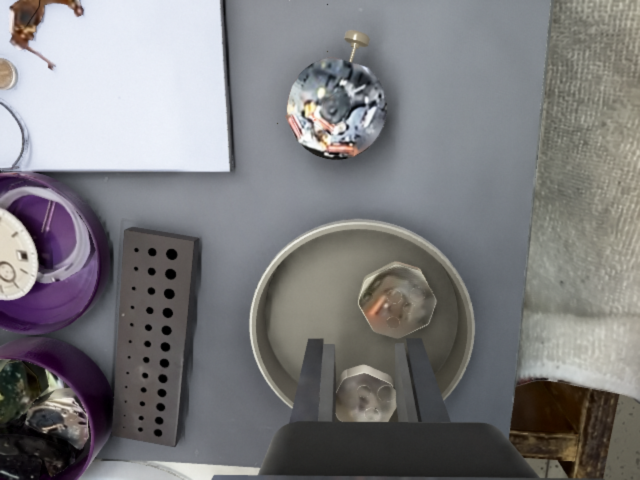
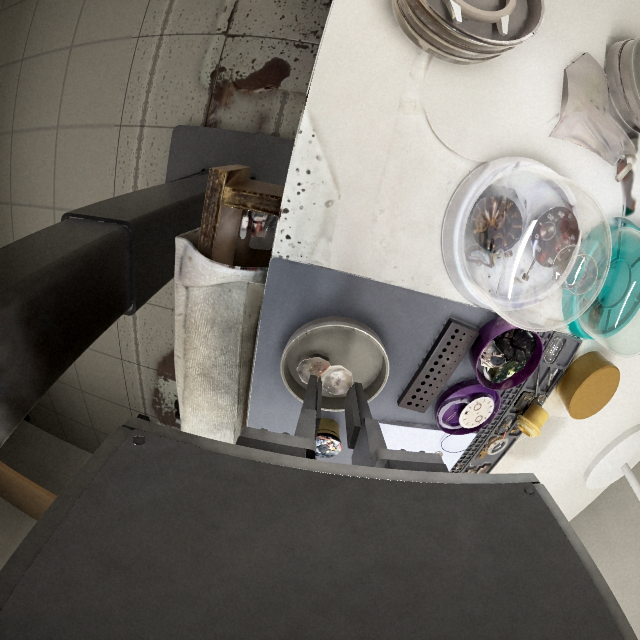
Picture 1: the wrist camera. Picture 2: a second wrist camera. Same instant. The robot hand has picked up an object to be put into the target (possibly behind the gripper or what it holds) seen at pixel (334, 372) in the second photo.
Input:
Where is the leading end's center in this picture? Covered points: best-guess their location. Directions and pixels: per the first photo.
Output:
(364, 393)

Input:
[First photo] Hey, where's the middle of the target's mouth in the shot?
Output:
(360, 332)

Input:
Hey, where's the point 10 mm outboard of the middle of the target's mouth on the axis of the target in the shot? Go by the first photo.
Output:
(360, 345)

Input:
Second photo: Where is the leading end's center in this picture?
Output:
(336, 378)

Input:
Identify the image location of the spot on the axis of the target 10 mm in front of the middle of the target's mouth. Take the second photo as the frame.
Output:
(334, 383)

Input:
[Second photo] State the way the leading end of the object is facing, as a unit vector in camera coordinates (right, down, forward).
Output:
[0.04, -0.41, 0.91]

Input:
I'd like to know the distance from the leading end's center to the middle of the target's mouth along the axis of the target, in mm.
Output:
18 mm

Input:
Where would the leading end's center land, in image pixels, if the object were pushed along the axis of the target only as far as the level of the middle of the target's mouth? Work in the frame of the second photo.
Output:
(336, 359)

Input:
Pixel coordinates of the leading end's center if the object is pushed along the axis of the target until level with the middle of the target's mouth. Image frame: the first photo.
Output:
(363, 363)

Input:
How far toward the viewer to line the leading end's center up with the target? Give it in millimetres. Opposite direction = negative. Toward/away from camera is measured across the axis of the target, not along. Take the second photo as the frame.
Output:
-10

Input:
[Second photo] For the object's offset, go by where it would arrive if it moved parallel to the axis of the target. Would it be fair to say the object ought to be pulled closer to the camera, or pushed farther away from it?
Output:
pushed

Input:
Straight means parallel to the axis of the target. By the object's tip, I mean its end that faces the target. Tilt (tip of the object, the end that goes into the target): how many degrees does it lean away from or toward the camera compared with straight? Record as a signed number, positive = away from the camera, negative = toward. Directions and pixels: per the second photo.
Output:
4°

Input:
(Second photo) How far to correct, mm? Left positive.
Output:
1 mm

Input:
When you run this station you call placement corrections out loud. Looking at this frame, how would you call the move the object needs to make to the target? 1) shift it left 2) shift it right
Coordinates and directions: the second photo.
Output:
1
